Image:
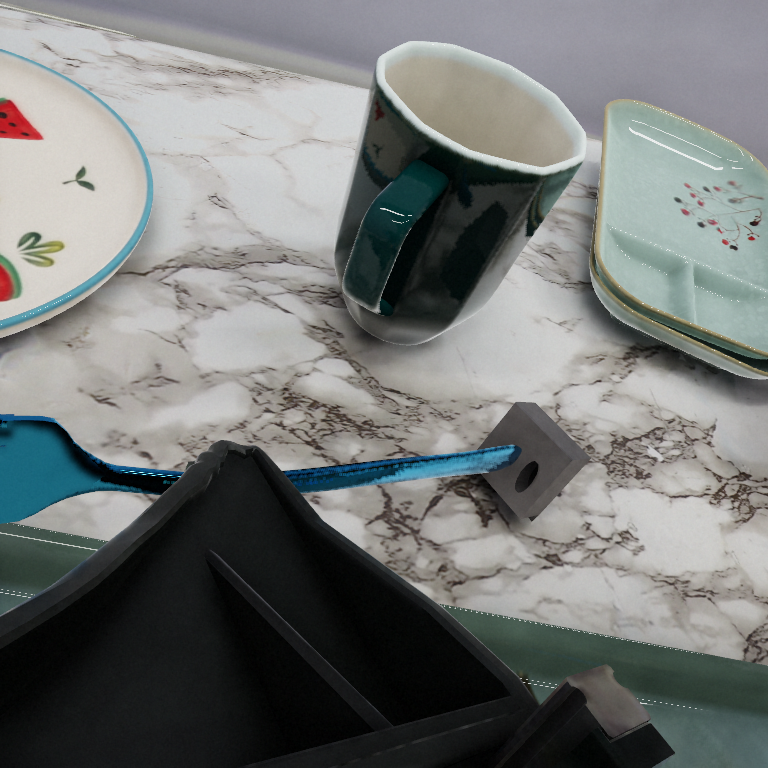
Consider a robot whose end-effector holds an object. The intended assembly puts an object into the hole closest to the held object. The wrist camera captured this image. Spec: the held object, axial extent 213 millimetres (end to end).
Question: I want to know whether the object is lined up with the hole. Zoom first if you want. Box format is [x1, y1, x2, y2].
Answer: [440, 390, 580, 530]
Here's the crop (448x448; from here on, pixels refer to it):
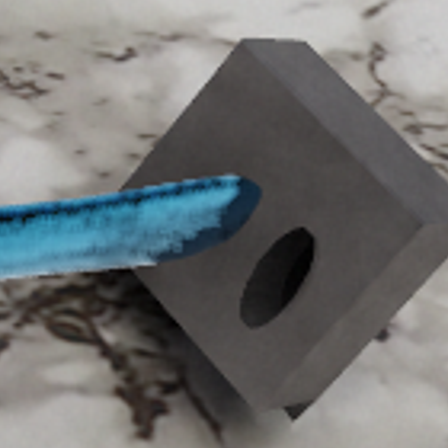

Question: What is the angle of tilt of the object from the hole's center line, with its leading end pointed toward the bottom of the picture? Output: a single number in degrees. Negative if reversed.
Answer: -1

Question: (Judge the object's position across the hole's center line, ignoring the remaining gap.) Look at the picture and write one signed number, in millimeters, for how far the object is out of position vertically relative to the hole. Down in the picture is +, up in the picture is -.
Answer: -8.2 mm

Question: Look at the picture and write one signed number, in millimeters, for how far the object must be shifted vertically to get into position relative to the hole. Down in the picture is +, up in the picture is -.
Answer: +8.2 mm

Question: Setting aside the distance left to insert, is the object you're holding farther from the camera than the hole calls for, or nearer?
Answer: Nearer

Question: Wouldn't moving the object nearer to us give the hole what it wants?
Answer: No
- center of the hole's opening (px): (276,278)
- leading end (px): (248,211)
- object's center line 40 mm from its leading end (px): (55,232)
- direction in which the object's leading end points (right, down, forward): [0.64, 0.03, 0.76]
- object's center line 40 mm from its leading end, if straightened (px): (53,228)
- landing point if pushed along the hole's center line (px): (308,206)
